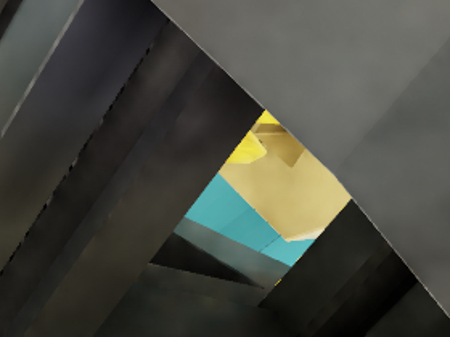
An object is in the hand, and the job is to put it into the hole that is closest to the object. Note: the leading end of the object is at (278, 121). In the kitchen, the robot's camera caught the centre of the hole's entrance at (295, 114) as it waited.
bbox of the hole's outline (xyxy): [253, 60, 342, 168]
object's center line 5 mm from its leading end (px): (263, 120)
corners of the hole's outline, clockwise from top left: (300, 60), (342, 93), (291, 168), (253, 134)
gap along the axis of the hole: 17.3 mm
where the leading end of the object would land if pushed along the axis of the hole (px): (329, 120)
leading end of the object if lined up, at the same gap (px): (244, 115)

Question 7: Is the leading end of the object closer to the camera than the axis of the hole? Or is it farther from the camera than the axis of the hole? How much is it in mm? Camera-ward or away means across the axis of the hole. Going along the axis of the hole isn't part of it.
closer, 8.5 mm

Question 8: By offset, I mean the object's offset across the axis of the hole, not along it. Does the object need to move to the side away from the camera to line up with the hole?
Yes

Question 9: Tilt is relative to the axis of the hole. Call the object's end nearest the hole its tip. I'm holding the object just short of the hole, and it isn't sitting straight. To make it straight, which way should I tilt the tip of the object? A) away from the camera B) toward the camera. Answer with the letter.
B

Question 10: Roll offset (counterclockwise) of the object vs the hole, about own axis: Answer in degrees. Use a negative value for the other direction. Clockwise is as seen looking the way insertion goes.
-10.3

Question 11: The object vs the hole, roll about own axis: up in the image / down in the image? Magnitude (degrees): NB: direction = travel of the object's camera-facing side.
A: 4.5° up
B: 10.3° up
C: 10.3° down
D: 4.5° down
C

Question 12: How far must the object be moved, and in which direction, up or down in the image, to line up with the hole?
1.4 mm up

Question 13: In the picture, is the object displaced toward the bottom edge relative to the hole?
Yes
